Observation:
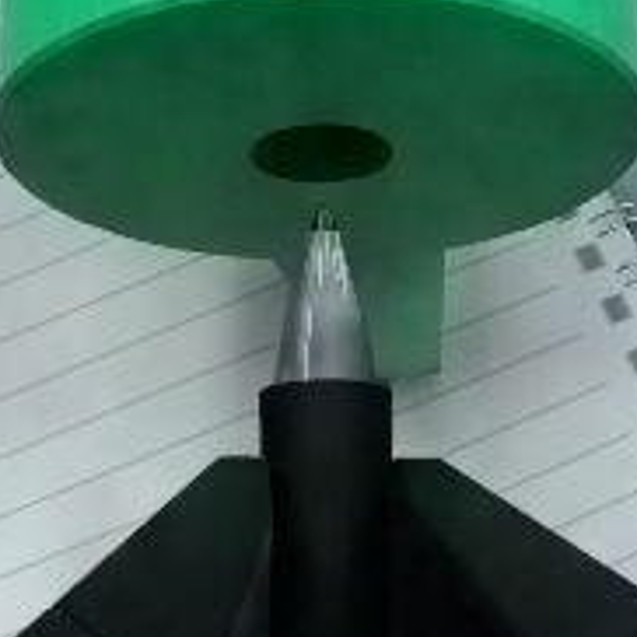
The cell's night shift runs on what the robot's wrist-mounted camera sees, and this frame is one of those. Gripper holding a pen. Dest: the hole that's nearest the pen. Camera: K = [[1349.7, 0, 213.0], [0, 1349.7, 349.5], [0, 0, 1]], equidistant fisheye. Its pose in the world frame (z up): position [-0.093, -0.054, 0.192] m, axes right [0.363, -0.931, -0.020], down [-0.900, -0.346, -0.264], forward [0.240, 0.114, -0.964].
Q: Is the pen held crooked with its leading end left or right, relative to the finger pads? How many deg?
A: 0°
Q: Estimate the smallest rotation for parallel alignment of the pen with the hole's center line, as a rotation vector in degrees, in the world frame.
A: [0, 1, 0]
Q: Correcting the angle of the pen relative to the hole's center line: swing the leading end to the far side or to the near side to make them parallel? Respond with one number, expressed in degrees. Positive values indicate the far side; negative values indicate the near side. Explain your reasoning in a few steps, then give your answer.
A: If it were straight, the pen would be seen about 69° from end-on
It's seen about 69° from end-on
Its rear end leans 69 - 69 = 0°
Answer: 0
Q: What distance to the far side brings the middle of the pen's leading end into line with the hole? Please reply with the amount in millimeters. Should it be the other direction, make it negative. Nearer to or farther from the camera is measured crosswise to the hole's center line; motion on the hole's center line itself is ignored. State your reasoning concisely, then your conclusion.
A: Leading end at [323, 204], hole at [321, 154]
Gap along the axis ≈ 2.7 mm
Pushed straight in, it lands at [323, 175]
Its miss has a component of 20.8 px to the far side
Scale that way ≈ 4.58 px/mm
Offset = 20.8 / 4.58 = 4.5 mm
Answer: -4.5
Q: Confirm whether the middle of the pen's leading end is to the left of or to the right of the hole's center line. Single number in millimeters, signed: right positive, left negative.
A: 0.2
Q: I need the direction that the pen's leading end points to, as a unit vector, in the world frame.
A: [0.94, 0.35, 0.02]
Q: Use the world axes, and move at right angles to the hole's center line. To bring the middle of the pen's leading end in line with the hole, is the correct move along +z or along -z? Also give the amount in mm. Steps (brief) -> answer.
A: Move right ≈ -0.2 mm, along [0.35, -0.93, 0.06]
Move to the far side ≈ -4.6 mm, along [0.02, -0.06, -1.00]
z: -0.2 × 0.06 + -4.6 × -1.0 = 4.6 mm
Answer: +z, 4.6 mm
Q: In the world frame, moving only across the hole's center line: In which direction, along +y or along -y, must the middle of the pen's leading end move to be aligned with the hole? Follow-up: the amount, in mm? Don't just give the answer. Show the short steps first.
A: Move right ≈ -0.2 mm, along [0.35, -0.93, 0.06]
Move to the far side ≈ -4.6 mm, along [0.02, -0.06, -1.00]
y: -0.2 × -0.93 + -4.6 × -0.06 = 0.5 mm
Answer: +y, 0.5 mm
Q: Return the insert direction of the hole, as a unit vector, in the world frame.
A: [0.94, 0.35, 0.00]
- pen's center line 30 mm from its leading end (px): [326, 552]
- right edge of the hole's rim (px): [393, 153]
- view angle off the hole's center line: 66°
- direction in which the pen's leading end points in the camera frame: [0.01, -0.97, 0.25]
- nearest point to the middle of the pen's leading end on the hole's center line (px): [321, 184]
